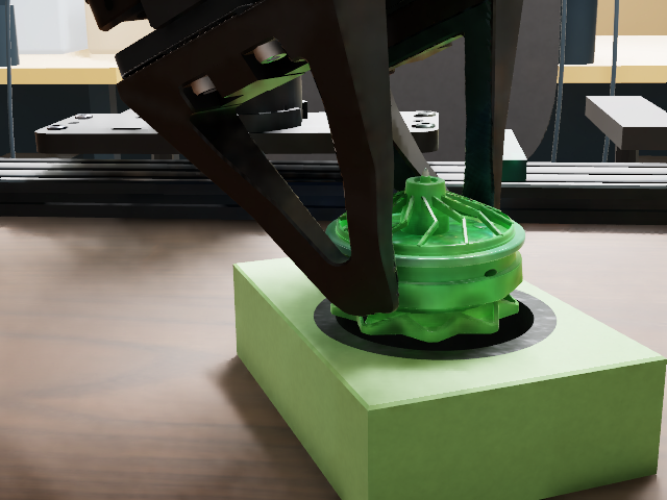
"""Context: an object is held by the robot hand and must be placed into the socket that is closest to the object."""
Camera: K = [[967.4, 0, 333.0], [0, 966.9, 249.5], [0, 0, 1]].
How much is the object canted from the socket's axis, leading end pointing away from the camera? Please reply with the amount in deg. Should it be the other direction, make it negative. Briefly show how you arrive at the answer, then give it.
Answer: If it were straight, the object would be seen about 71° from end-on
It's seen about 69° from end-on
Its rear end leans 71 - 69 = 2° towards the camera, so its leading end points away from the camera
So: +2
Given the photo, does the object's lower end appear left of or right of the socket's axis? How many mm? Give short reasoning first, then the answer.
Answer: Leading end at (423, 307), socket at (433, 313)
Gap along the axis ≈ 2.1 mm
Pushed straight in, it lands at (423, 314)
Its miss has a component of 10.5 px left
Scale that way ≈ 3.79 px/mm
Offset = 10.5 / 3.79 = 2.8 mm
So: 2.8 mm left
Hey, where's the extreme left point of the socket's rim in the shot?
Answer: (335, 311)
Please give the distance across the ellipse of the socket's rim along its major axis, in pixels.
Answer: 198
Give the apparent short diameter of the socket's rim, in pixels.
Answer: 67
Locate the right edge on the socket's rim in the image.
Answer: (533, 315)
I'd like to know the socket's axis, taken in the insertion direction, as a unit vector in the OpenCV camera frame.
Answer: [0.01, 0.96, 0.28]
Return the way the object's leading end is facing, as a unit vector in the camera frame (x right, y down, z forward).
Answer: [0.01, 0.96, 0.30]
